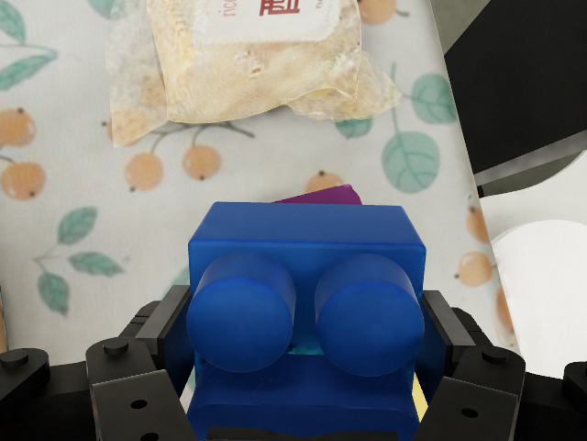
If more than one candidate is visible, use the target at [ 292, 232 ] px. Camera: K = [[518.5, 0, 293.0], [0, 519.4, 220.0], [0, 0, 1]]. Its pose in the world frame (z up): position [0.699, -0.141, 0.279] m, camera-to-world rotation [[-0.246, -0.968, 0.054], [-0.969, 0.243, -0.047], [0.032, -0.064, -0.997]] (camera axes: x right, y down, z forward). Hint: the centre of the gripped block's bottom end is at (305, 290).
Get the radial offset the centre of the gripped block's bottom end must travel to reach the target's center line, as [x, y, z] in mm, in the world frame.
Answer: [21.0, -1.5, 0.0]
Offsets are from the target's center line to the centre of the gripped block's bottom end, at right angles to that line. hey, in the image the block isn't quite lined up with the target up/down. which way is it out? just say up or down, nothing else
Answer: down
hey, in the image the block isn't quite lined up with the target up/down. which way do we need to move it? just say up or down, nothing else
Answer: up
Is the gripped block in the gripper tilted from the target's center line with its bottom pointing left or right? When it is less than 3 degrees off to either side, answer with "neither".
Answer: Right
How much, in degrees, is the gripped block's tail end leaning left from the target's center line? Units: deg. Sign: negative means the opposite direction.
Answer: 4
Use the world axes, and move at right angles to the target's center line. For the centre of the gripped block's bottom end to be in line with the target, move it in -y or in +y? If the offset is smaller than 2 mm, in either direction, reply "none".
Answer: none
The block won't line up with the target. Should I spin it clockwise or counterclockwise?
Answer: Spin it 15° counterclockwise.
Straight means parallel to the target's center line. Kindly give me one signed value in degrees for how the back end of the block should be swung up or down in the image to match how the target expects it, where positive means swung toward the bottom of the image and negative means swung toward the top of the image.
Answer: -22°
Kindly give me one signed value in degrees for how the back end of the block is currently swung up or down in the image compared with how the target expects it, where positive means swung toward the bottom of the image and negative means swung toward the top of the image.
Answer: +22°
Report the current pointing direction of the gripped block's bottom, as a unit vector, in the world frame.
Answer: [0.35, -0.15, -0.92]
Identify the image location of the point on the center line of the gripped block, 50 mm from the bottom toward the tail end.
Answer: (303, 379)
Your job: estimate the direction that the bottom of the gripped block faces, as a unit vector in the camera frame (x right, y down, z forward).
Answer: [0.03, -0.32, 0.95]
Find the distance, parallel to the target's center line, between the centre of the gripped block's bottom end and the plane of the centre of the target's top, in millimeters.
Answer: Hard to tell when looking along the axis: about 16 to 37 mm. A side view would settle it.
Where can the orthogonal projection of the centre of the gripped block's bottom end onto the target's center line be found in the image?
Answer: (294, 230)
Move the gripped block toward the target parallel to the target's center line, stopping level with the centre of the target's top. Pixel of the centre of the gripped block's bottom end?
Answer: (302, 286)
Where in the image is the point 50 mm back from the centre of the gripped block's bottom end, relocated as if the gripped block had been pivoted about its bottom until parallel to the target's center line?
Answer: (317, 305)
